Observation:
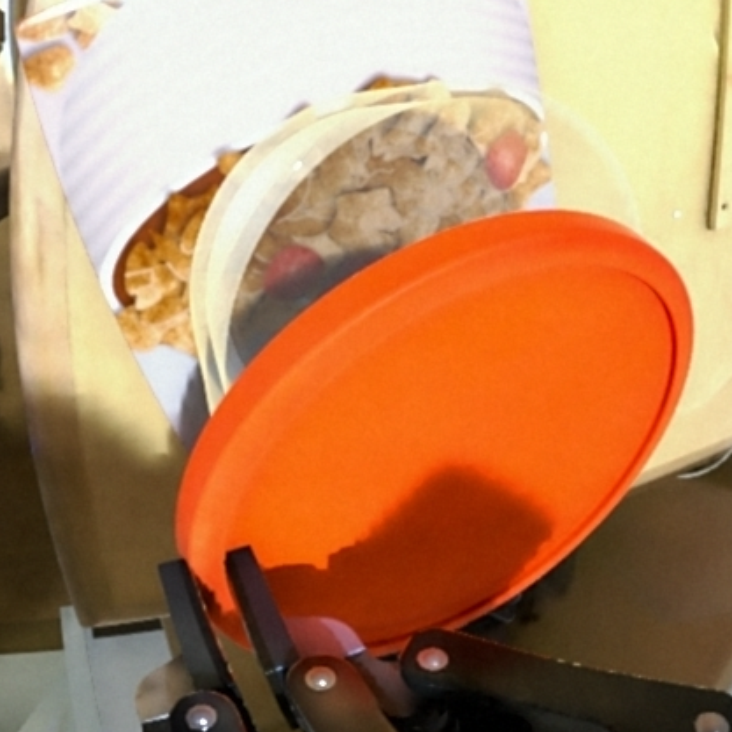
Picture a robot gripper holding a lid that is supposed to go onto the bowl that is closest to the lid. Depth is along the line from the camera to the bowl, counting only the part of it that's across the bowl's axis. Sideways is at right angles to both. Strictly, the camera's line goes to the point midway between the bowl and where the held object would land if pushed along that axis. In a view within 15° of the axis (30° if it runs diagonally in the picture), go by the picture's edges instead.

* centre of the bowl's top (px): (471,347)
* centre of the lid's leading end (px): (467,476)
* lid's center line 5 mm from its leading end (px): (477,488)
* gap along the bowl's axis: 19 mm
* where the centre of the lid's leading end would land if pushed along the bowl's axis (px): (433,443)
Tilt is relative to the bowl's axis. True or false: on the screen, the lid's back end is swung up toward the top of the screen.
False
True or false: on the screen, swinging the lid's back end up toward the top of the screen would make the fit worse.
False
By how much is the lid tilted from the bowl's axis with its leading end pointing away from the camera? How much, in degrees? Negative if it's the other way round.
-9
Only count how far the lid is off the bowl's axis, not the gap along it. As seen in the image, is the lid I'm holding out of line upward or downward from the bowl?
downward
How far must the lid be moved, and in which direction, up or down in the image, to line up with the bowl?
29 mm up
